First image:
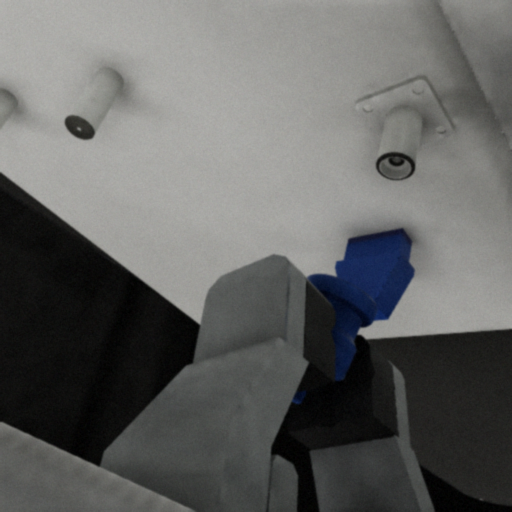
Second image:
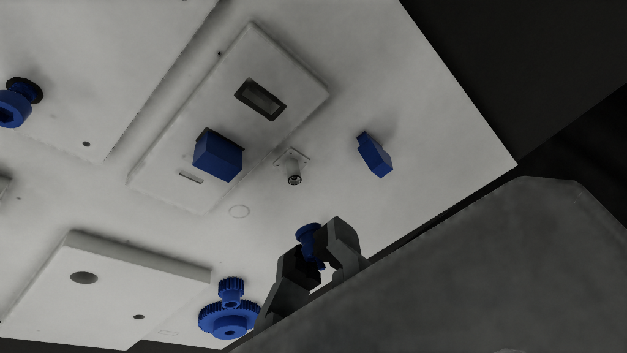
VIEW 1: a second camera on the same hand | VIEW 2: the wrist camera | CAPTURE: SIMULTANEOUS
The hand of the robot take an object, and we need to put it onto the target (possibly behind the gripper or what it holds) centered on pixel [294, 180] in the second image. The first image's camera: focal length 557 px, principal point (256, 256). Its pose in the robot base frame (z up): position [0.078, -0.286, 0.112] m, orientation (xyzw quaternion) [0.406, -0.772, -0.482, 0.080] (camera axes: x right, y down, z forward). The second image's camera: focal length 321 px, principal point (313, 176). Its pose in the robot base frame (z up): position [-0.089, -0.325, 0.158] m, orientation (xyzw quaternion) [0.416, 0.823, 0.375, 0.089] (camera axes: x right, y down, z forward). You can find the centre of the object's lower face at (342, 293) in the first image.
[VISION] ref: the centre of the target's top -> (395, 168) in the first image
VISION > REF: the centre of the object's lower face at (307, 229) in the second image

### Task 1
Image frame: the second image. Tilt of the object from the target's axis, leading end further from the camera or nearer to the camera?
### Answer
Nearer
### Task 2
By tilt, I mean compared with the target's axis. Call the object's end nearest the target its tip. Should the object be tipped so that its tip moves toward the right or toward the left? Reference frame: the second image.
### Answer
Its tip should move toward the right.
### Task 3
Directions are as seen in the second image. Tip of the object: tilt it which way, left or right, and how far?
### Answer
10° to the right
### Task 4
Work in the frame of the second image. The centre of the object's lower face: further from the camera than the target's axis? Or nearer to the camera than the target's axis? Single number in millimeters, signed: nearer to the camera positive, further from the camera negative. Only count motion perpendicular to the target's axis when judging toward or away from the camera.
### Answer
-5.2
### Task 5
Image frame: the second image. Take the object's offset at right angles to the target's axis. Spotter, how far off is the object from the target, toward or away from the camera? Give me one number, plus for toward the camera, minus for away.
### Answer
-5.2 mm
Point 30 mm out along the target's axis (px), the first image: (373, 283)
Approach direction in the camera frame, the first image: [0.27, -0.81, 0.52]
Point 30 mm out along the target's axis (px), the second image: (301, 220)
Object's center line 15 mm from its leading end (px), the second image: (317, 255)
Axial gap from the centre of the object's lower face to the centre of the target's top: 32.6 mm
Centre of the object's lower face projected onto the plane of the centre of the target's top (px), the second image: (299, 186)
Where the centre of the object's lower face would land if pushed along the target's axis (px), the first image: (369, 169)
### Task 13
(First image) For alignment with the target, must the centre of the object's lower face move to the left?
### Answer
No
